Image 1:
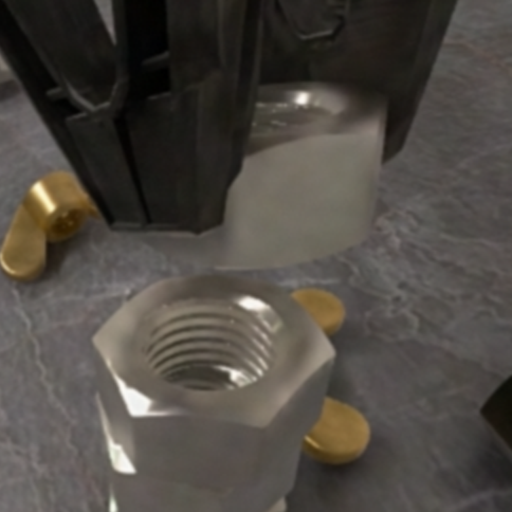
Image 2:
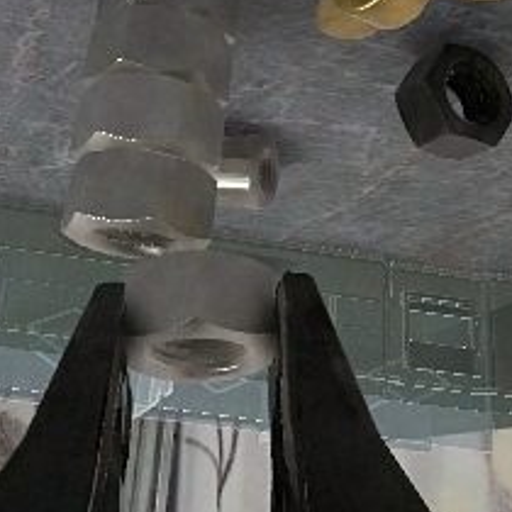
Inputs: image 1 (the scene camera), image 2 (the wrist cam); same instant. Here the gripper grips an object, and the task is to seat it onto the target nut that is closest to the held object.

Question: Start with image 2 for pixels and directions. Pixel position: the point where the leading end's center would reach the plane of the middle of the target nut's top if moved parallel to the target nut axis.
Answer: [202, 243]
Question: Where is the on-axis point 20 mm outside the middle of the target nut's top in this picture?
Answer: [116, 365]
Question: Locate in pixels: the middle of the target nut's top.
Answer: [134, 243]
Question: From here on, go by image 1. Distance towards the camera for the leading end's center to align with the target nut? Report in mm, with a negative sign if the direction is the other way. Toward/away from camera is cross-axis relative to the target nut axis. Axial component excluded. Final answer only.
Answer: +11.8
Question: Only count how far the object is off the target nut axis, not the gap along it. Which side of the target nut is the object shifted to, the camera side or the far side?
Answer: The far side, 11.8 mm.
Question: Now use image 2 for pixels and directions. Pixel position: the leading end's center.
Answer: [198, 279]
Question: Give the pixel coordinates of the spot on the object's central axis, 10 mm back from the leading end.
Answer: [198, 340]
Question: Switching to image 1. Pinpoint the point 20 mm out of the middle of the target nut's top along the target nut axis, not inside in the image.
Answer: [216, 173]
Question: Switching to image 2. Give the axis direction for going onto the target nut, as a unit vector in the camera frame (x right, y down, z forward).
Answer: [0.10, -0.90, 0.43]
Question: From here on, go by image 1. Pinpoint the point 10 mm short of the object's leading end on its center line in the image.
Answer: [258, 138]
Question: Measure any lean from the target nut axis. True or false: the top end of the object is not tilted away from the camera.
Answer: False
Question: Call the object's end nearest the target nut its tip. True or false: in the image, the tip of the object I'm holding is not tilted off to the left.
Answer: True
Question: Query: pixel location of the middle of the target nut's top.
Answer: [208, 335]
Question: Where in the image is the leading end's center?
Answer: [257, 228]
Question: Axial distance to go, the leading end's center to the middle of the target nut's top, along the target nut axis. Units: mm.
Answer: 6.1 mm
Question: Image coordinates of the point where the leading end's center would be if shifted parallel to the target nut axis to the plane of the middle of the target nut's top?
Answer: [252, 271]
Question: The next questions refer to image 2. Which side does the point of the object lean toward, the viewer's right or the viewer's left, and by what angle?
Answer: The viewer's left, 6°
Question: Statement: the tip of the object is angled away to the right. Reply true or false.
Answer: false
